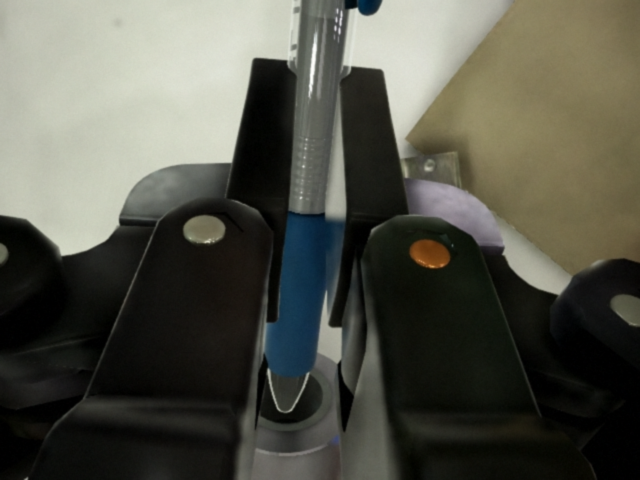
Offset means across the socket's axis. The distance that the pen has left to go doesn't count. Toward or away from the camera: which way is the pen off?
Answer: Toward the camera
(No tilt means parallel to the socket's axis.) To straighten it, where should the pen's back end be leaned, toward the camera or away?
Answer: It should be leaned away from the camera.
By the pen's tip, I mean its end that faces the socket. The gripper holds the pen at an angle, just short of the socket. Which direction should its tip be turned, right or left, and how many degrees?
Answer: Right, 3 degrees
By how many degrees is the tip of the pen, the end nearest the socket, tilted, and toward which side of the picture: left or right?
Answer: 3° to the left
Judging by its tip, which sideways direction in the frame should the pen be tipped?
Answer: Right
